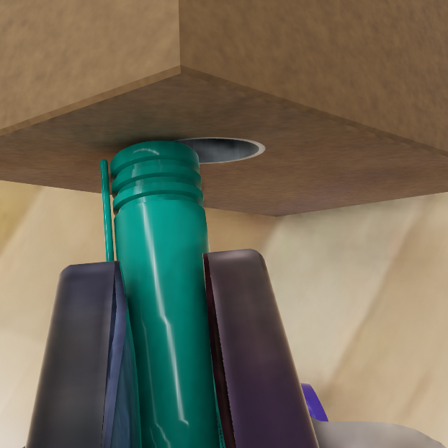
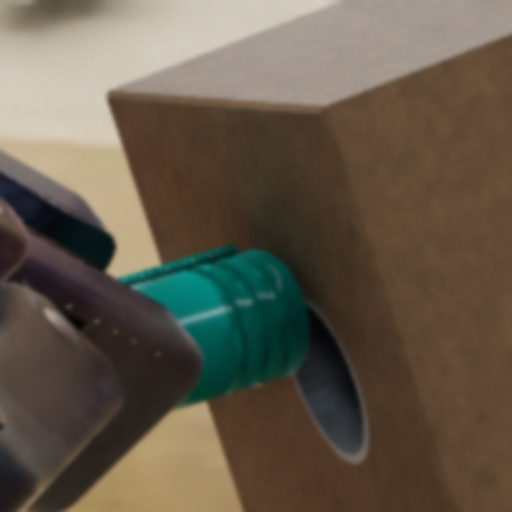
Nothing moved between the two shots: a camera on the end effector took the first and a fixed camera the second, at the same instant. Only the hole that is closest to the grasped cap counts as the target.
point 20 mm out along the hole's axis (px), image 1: (202, 297)
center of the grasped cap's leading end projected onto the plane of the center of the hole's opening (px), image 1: (148, 148)
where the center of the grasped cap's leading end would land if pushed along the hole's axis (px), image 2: (285, 299)
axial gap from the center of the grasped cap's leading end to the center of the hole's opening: 1.6 mm
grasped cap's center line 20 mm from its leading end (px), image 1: (163, 304)
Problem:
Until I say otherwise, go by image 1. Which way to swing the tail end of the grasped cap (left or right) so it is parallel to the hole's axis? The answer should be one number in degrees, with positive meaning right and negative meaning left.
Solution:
-5
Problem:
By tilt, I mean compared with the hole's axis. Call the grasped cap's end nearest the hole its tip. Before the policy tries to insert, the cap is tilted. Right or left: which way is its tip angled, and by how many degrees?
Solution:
Left, 5 degrees
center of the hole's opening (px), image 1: (197, 151)
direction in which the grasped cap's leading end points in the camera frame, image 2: [0.84, -0.27, 0.47]
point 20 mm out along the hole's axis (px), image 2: (125, 447)
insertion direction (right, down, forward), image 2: [0.90, -0.36, 0.26]
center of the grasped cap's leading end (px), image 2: (270, 305)
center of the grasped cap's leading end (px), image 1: (148, 159)
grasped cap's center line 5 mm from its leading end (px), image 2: (225, 319)
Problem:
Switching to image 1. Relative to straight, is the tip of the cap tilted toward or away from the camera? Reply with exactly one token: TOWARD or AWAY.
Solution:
AWAY
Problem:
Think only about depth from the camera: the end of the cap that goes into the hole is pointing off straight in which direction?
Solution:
Away from the camera
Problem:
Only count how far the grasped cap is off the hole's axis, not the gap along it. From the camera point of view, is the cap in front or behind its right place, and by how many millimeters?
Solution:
In front, 2.8 mm
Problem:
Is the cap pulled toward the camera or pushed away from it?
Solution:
pulled
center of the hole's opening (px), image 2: (319, 370)
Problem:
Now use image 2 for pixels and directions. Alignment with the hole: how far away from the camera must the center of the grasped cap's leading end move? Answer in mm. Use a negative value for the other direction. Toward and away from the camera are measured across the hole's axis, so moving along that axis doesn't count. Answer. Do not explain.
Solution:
-1.6
